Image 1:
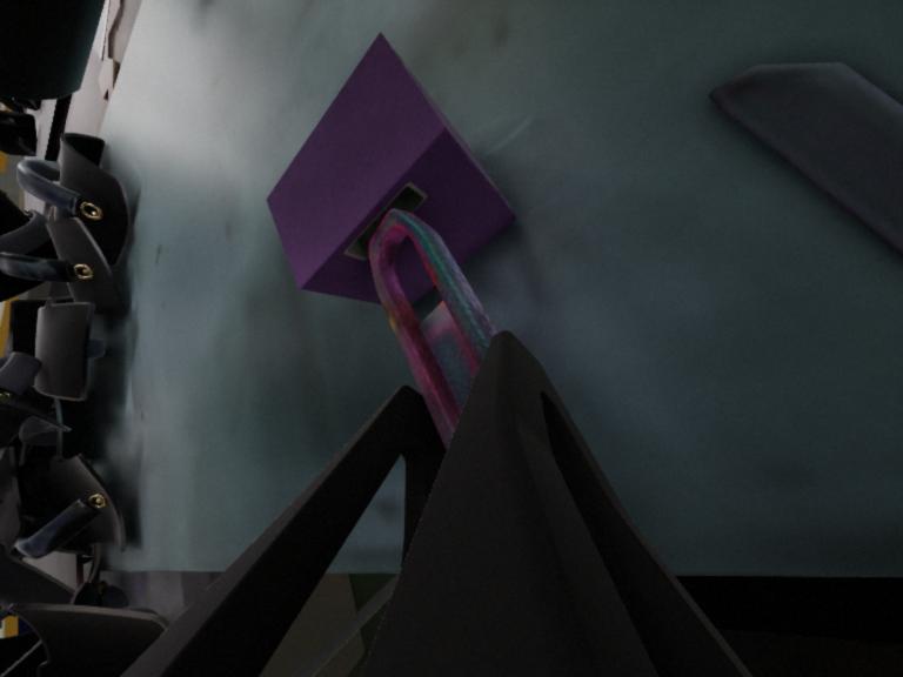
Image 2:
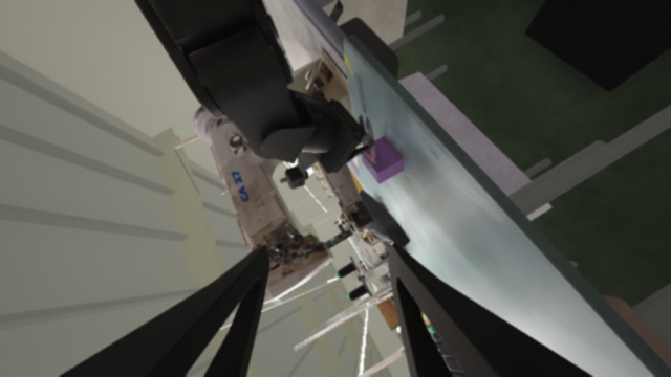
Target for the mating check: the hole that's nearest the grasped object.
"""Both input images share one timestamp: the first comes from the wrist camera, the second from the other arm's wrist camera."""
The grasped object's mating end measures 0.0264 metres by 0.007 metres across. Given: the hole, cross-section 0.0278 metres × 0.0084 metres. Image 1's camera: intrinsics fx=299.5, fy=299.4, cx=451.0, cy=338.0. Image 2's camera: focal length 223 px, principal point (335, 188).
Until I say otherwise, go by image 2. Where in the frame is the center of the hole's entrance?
(370, 158)
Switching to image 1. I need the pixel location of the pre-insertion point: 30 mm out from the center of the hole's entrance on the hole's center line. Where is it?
(425, 306)
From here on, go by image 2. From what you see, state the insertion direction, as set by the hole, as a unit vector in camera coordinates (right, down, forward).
[0.24, 0.46, 0.85]
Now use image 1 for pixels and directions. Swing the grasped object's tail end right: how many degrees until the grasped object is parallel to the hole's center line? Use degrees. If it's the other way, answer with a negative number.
0
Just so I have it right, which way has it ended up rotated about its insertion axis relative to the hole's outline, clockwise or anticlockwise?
Anticlockwise
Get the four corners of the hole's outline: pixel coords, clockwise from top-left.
(407, 185), (424, 198), (366, 258), (345, 251)
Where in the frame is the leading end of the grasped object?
(387, 228)
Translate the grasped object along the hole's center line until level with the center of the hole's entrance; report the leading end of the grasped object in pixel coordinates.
(385, 225)
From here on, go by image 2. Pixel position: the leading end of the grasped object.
(370, 157)
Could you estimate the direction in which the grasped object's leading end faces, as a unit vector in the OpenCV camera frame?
[0.25, 0.46, 0.85]
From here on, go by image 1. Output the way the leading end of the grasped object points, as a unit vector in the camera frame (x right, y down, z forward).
[-0.44, -0.85, 0.30]
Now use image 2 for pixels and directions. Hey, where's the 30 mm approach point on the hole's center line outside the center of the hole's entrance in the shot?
(368, 148)
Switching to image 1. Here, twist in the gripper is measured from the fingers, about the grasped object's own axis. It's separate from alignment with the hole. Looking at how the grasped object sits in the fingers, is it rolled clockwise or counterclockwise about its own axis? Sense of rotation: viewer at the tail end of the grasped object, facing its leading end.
counterclockwise
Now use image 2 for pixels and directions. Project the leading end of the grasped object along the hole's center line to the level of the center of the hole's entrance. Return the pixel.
(370, 157)
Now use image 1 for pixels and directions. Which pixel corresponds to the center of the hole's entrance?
(384, 225)
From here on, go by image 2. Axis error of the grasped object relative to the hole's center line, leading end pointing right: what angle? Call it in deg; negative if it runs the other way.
0
